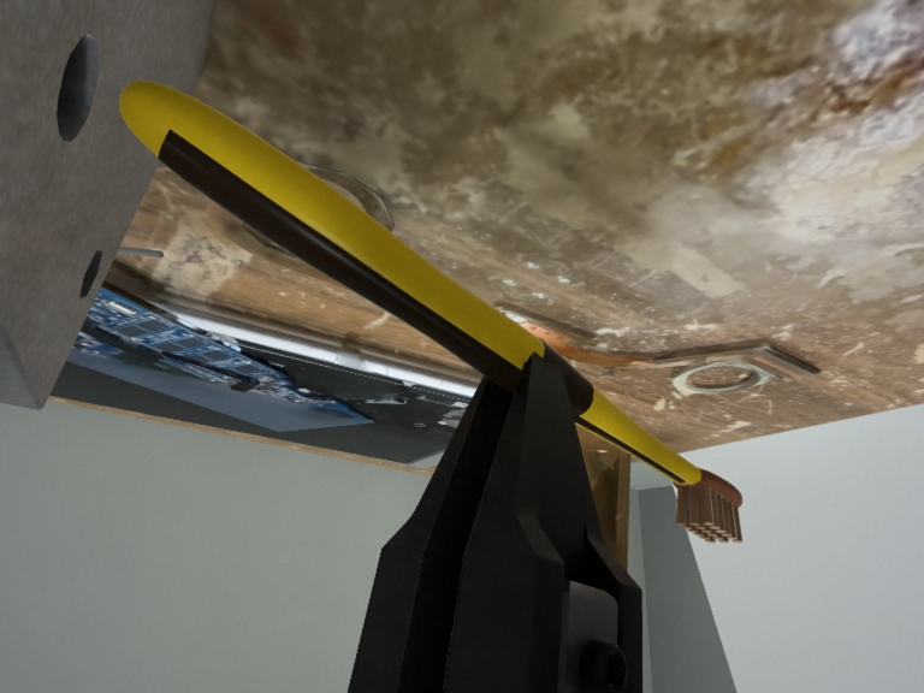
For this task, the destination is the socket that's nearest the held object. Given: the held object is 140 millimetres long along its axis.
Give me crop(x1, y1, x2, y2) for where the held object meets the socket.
crop(0, 0, 520, 520)
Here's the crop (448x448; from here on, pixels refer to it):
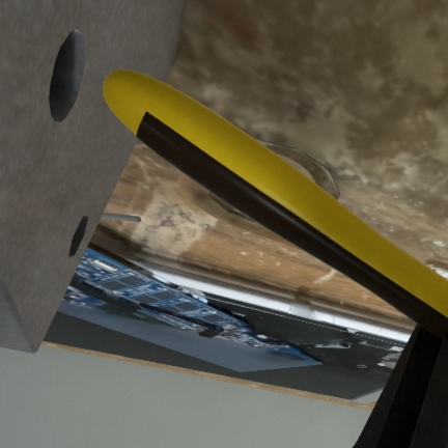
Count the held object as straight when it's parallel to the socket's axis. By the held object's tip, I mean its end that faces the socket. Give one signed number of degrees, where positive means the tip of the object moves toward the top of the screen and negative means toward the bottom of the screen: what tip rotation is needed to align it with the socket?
-11
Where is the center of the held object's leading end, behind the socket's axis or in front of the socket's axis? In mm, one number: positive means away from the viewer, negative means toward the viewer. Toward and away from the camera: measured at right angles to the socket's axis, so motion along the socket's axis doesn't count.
2.5
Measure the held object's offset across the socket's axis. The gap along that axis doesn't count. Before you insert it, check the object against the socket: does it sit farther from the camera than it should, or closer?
Farther
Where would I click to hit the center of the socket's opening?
x=68, y=78
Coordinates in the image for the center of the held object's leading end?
x=107, y=81
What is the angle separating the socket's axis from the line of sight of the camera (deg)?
76°
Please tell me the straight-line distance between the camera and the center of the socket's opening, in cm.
7.1 cm
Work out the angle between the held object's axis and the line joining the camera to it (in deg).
78°
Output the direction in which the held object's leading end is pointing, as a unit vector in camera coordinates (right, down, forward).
[-0.74, -0.48, -0.47]
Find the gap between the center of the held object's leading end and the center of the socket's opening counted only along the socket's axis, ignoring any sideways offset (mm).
3.3 mm
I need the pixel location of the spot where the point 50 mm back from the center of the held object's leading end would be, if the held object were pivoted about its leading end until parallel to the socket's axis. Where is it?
x=417, y=227
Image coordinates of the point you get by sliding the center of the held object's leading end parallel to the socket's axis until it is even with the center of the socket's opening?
x=78, y=67
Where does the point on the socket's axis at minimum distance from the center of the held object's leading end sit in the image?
x=98, y=92
